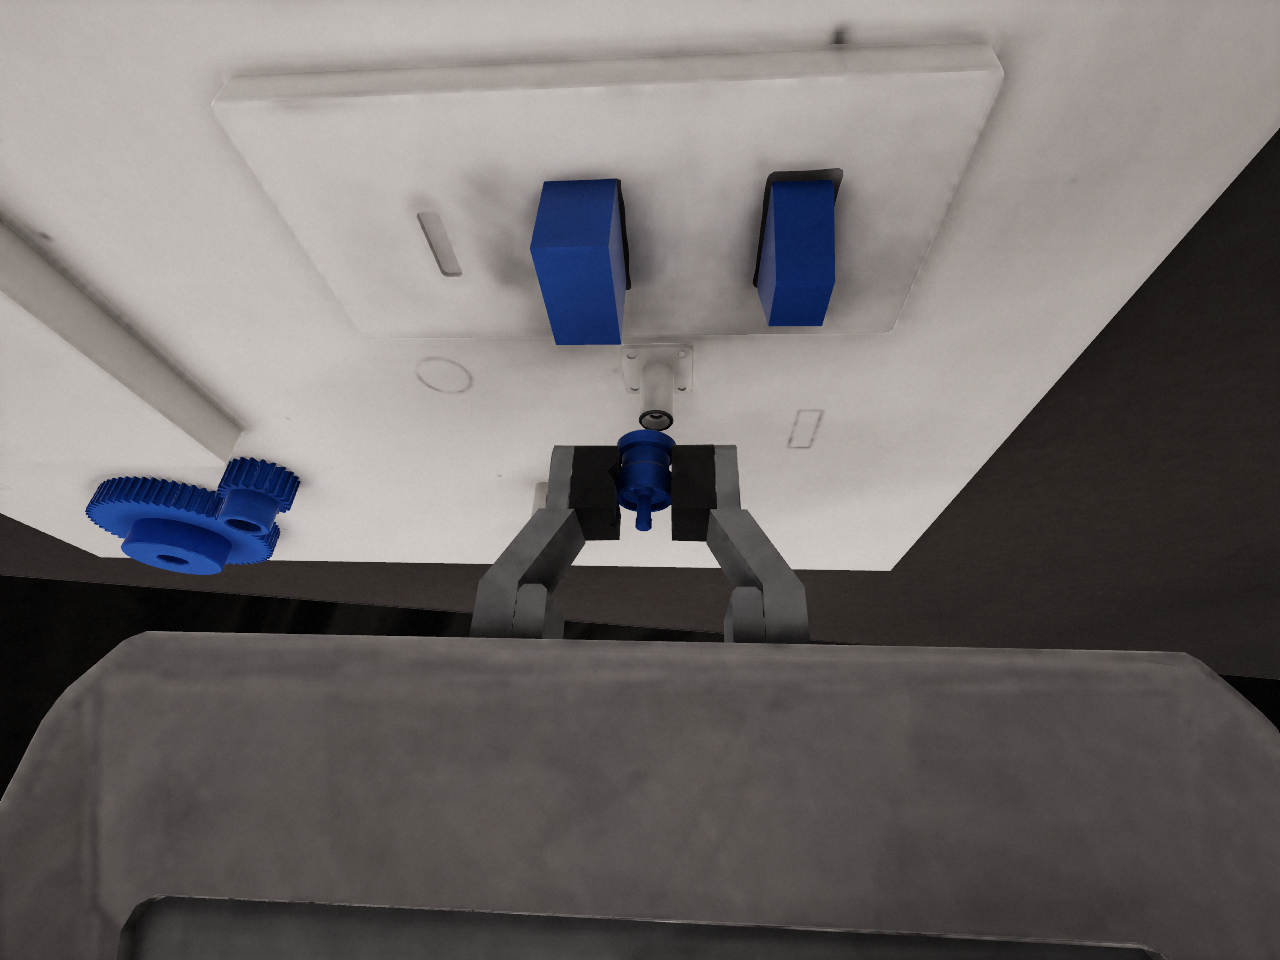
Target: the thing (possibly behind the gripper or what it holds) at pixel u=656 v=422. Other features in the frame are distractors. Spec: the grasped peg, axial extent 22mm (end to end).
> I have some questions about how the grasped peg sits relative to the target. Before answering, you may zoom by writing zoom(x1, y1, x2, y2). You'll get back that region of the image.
zoom(550, 410, 760, 620)
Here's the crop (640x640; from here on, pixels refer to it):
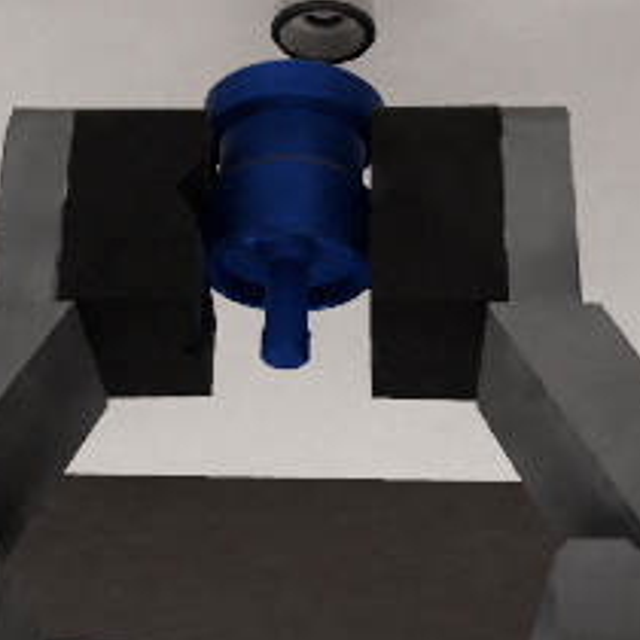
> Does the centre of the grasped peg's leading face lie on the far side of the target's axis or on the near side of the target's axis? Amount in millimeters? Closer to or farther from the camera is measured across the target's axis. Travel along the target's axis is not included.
Far side, 3.9 mm
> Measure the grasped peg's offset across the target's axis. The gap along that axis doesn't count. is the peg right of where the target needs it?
no
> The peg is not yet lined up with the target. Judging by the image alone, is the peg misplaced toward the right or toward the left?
Toward the left
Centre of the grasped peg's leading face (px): (294, 107)
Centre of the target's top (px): (323, 37)
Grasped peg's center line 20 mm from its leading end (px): (286, 333)
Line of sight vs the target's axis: 55°
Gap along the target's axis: 4.2 mm
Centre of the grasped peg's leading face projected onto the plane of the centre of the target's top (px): (296, 64)
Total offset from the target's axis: 4.4 mm
